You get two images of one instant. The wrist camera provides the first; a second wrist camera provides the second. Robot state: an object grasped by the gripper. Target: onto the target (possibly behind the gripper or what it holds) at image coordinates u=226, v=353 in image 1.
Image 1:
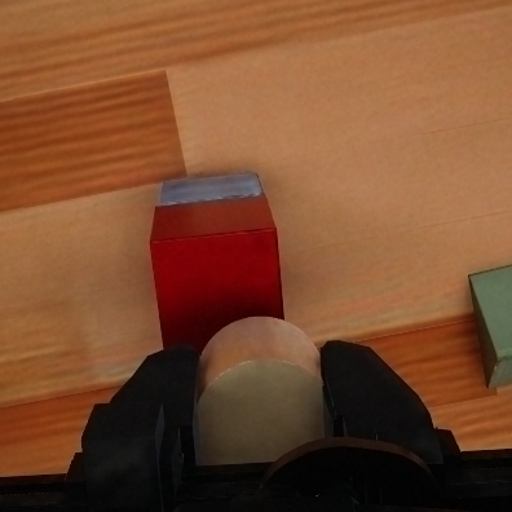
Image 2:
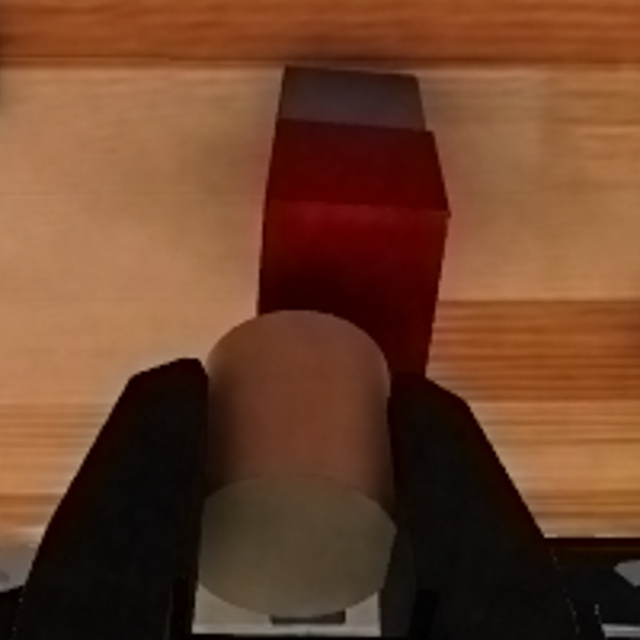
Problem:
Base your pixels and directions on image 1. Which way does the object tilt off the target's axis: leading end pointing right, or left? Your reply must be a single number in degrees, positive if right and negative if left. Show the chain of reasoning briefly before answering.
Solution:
Leading end at x=259, y=375
30 mm back along its center line: x=271, y=427
If it were straight, that would be at x=270, y=441
The difference has a component of 1.9 px right
At about 5.04 px/mm, that's 1.9 / 5.04 = 0.4 mm
Its rear end leans asin(0.4 / 30) = 1° that way, so its leading end points left
Answer: -1
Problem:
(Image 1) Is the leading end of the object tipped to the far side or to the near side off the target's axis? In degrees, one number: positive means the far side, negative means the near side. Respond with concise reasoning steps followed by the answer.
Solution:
If it were straight, the object would be seen about 26° from end-on
It's seen about 20° from end-on
Its rear end leans 26 - 20 = 6° to the near side, so its leading end points to the far side
Answer: 6
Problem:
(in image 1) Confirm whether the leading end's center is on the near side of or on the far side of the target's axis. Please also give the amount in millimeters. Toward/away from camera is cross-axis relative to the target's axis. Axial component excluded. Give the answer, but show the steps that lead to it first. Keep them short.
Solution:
Image 1: leading end at x=259, y=375, target at x=226, y=353
Image 2: leading end at x=296, y=376, target at x=340, y=361
Let g be the gap along the axis, d the offset away from image 1's camera, and s the offset to the right in image 1
s ≈ 7.2 mm
In image 1 it looks 5.9 mm out along the axis: 0.41 g + 0.91 d - 0.04 s = 5.9
In image 2 it looks 2.3 mm out along the axis: 0.64 g - 0.77 d - 0.04 s = 2.3
Solving: g = 7.9 mm, d = 3.2 mm
Answer: 3.2 mm to the far side
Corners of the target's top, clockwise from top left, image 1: x=147, y=241, x=277, y=226, x=297, y=455, x=178, y=469
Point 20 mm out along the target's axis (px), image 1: x=229, y=390
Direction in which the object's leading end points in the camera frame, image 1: [-0.06, -0.21, 0.98]
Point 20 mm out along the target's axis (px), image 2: x=340, y=450
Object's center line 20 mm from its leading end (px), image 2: x=287, y=484
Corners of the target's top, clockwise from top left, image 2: x=261, y=200, x=451, y=213, x=409, y=498, x=244, y=489
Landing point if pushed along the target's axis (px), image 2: x=298, y=343
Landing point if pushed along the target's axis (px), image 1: x=257, y=361
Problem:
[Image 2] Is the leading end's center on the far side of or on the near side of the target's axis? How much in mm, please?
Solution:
3.3 mm to the near side
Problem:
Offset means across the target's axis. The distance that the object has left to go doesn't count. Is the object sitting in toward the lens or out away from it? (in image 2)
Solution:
in
